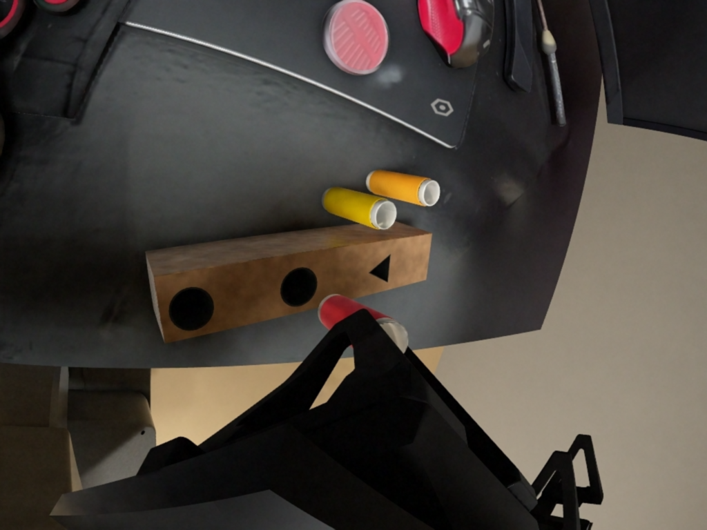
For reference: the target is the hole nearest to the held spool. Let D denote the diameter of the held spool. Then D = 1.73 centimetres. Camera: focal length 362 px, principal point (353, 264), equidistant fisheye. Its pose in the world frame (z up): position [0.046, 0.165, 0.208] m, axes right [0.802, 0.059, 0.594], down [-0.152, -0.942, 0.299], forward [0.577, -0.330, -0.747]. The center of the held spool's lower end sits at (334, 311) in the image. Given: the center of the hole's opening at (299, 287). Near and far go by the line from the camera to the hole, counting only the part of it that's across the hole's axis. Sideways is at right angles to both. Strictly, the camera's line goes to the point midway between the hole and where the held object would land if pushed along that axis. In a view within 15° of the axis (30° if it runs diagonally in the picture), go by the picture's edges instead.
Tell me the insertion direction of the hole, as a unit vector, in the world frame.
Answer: [0.00, 0.00, -1.00]
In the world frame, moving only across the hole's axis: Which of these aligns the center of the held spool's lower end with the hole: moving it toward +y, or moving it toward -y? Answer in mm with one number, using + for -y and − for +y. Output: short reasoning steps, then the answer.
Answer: Move toward the bottom of the picture ≈ 0.6 mm, along [-0.66, -0.75, 0.00]
Move away from the viewer ≈ 0.0 mm, along [0.75, -0.66, 0.00]
y: 0.6 × -0.75 + 0.0 × -0.66 = -0.4 mm
Final answer: +0.4
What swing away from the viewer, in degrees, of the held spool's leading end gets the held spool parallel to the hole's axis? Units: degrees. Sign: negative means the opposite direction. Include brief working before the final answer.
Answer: If it were straight, the held spool would be seen about 43° from end-on
It's seen about 22° from end-on
Its tail end leans 43 - 22 = 21° toward the viewer, so its leading end points away from the viewer
Final answer: -21
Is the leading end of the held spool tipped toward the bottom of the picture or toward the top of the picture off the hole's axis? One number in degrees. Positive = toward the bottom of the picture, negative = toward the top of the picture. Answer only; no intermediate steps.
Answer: +1
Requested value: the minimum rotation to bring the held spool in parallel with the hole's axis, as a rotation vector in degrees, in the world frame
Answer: [15, 15, 0]
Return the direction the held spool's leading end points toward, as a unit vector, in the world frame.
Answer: [0.25, -0.25, -0.93]
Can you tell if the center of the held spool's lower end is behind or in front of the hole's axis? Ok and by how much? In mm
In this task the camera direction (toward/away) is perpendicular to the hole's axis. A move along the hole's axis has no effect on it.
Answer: 0.0 mm
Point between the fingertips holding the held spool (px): (369, 333)
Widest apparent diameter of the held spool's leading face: 35 px
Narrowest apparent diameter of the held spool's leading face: 32 px
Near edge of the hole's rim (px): (286, 277)
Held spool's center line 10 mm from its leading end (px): (341, 315)
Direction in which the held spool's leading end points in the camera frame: [-0.37, -0.08, 0.93]
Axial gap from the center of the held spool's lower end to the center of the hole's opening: 34.7 mm
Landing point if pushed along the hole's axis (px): (299, 286)
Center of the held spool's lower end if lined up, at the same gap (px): (333, 312)
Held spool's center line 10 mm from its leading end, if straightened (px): (346, 319)
